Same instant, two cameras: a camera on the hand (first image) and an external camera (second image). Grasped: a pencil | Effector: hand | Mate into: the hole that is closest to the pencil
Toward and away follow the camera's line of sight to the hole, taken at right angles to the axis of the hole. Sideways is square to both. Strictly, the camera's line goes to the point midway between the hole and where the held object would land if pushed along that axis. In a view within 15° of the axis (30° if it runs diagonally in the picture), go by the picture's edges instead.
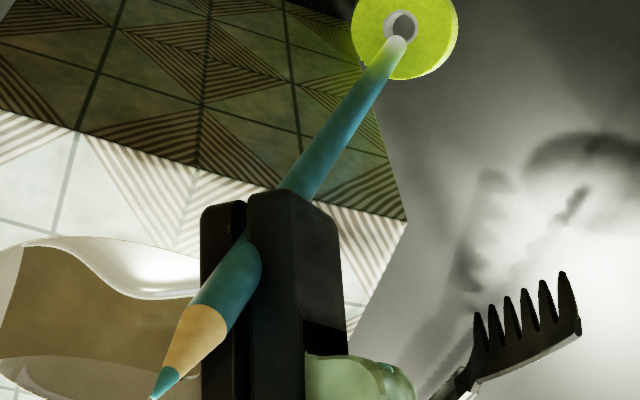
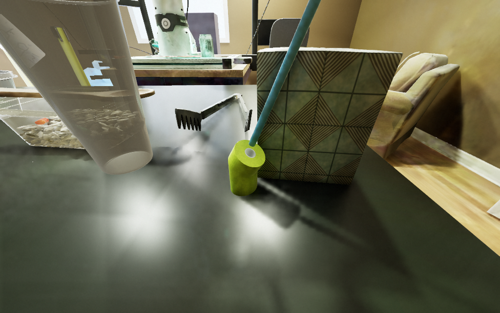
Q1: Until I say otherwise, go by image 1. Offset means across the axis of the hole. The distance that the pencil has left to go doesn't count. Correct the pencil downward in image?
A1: No
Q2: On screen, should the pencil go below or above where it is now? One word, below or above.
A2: above
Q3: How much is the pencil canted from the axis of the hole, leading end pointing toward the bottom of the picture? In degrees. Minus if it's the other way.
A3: -14
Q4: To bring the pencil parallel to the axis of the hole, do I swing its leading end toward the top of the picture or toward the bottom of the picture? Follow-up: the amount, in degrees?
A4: Down, 14°
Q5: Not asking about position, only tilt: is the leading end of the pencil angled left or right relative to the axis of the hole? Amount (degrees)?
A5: Left, 1°
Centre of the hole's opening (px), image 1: (400, 27)
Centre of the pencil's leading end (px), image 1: (396, 45)
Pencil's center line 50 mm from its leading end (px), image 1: (364, 91)
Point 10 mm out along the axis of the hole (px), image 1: (394, 27)
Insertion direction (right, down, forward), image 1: [0.27, -0.19, 0.94]
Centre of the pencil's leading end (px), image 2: (251, 145)
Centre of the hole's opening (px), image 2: (250, 152)
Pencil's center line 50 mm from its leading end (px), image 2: (273, 95)
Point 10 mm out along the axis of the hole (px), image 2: (254, 146)
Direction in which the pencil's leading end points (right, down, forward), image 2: [-0.34, 0.75, 0.57]
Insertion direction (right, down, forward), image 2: [-0.40, 0.57, 0.72]
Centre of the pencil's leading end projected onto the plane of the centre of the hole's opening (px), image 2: (249, 148)
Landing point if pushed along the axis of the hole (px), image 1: (399, 45)
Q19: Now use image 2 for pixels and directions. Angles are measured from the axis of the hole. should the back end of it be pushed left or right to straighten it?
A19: right
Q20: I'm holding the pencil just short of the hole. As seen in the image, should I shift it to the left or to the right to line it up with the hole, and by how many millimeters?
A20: To the right, 3 mm
